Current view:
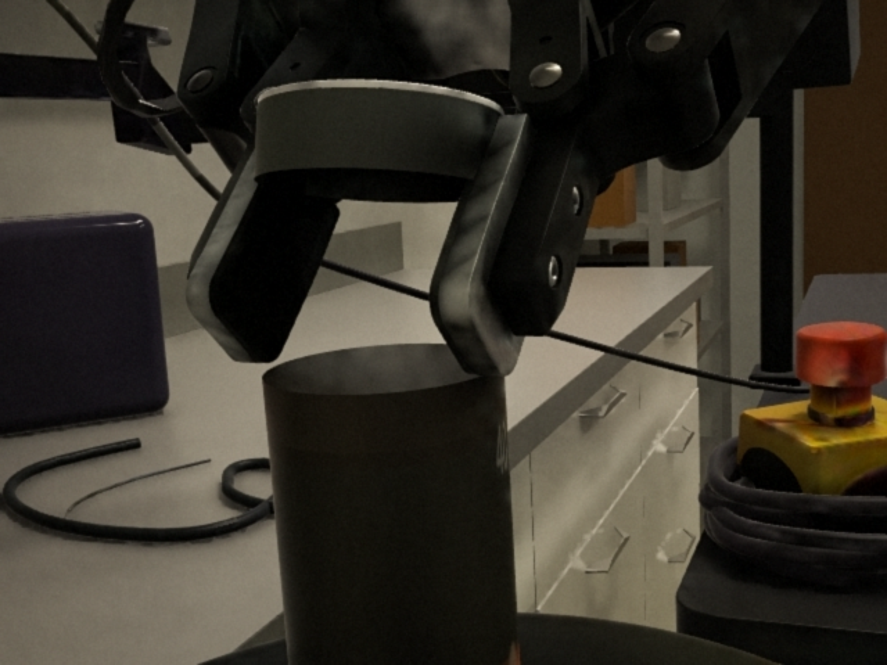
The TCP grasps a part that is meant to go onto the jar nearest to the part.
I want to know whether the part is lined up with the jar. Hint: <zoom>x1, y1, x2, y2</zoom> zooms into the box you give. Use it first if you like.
<zoom>70, 0, 590, 520</zoom>
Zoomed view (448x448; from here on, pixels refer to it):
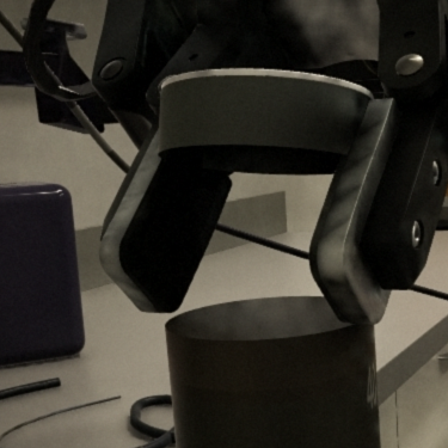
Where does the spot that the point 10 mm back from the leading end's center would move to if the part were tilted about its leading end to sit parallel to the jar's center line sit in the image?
[262, 108]
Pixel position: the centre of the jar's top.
[269, 314]
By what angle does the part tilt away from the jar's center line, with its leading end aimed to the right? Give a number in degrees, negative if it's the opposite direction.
-6
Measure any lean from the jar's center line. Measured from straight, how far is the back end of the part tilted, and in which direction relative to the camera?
9°, away from the camera
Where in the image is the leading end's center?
[265, 161]
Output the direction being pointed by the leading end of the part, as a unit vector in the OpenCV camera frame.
[-0.04, 1.00, 0.00]
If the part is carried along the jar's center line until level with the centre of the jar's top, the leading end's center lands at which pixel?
[274, 312]
